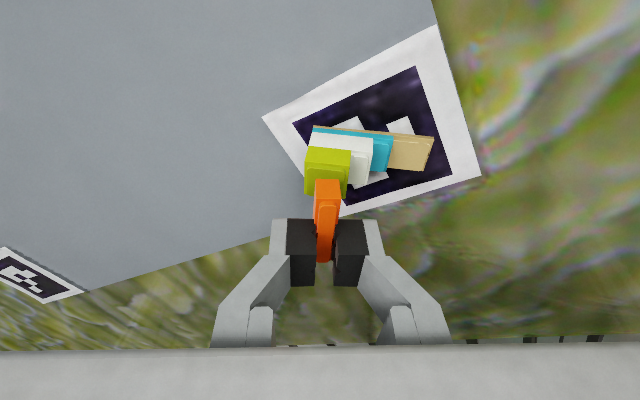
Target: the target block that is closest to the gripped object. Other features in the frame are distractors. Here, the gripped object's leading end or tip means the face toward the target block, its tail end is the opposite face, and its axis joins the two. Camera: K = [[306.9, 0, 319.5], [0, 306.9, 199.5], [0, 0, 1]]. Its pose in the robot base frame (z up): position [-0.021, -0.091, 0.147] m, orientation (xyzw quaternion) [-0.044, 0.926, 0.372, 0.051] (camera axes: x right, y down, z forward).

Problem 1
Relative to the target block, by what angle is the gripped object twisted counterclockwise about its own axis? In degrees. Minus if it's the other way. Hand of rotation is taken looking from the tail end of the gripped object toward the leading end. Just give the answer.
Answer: -1

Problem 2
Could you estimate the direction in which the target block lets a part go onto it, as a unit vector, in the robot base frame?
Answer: [0.00, 0.00, -1.00]

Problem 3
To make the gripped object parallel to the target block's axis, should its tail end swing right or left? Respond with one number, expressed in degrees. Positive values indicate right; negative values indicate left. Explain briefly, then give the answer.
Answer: Leading end at (323, 212)
10 mm back along its center line: (324, 233)
If it were straight, that would be at (320, 233)
The difference has a component of 4.7 px right
At about 2.94 px/mm, that's 4.7 / 2.94 = 1.6 mm
Its tail end leans asin(1.6 / 10) = 9° that way, so its leading end points left
So: -9

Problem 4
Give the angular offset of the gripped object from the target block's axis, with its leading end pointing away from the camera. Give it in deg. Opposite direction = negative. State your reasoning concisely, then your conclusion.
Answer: Leading end at (323, 212)
10 mm back along its center line: (324, 233)
If it were straight, that would be at (320, 233)
The difference has a component of 0.5 px toward the camera
At about 1.9 px/mm, that's 0.5 / 1.9 = 0.3 mm
Its tail end leans asin(0.3 / 10) = 2° that way, so its leading end points away from the camera
So: 2

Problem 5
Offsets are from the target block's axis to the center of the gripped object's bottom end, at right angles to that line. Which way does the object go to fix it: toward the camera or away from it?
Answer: Toward the camera, 8.9 mm.

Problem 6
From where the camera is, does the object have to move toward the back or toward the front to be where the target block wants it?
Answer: front

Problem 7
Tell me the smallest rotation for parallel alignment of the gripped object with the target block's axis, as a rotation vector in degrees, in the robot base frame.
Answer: [-1, 9, 0]

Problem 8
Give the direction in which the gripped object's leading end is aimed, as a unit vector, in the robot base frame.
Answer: [0.16, 0.02, -0.99]

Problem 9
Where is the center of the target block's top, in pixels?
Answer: (325, 184)

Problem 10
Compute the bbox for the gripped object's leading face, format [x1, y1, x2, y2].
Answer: [310, 178, 339, 240]

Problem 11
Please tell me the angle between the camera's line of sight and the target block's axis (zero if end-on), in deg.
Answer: 41

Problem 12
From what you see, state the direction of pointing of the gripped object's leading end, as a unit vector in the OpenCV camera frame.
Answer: [-0.04, -0.68, 0.73]

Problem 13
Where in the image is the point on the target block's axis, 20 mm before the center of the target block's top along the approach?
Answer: (317, 226)

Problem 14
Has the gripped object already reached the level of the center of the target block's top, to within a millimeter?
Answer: no

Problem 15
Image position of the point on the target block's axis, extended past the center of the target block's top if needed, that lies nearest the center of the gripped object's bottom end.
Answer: (323, 194)

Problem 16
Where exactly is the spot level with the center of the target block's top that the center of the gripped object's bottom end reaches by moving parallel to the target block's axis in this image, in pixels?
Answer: (325, 202)
